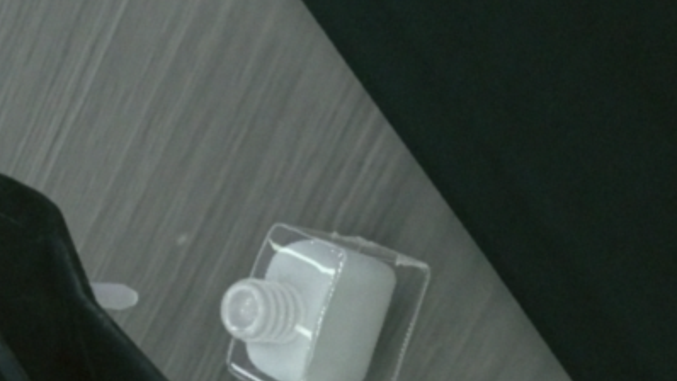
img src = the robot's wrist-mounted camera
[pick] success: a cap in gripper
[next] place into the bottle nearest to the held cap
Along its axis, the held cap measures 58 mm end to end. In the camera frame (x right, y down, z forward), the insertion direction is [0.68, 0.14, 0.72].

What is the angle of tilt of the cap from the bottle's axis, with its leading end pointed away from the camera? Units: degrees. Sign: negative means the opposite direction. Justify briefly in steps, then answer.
Leading end at (133, 297)
10 mm back along its center line: (93, 294)
If it were straight, that would be at (91, 293)
The difference has a component of 2.5 px towards the camera
At about 4.12 px/mm, that's 2.5 / 4.12 = 0.6 mm
Its tail end leans asin(0.6 / 10) = 3° that way, so its leading end points away from the camera
Answer: 3

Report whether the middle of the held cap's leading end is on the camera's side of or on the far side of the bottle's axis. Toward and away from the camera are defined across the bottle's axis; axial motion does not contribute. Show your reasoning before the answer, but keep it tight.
Leading end at (133, 297), bottle at (240, 309)
Gap along the axis ≈ 25.2 mm
Pushed straight in, it lands at (228, 307)
Its miss has a component of 12.7 px away from the camera
Scale that way ≈ 4.11 px/mm
Offset = 12.7 / 4.11 = 3.1 mm
Answer: Far side

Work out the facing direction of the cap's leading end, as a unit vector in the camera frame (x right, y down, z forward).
[0.64, 0.14, 0.76]

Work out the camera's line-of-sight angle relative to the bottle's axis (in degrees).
40°

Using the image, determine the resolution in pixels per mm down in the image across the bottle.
5.4
